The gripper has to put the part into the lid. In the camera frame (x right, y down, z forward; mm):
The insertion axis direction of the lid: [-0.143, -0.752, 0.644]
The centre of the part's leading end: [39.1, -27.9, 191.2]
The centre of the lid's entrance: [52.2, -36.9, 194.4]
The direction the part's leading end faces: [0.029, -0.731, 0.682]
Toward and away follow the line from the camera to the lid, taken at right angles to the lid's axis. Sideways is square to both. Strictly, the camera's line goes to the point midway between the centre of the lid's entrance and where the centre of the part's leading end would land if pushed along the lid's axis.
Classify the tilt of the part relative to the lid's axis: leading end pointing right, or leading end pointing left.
right

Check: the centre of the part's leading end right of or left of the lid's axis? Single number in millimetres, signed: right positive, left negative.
-14.1

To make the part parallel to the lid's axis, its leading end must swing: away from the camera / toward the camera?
toward
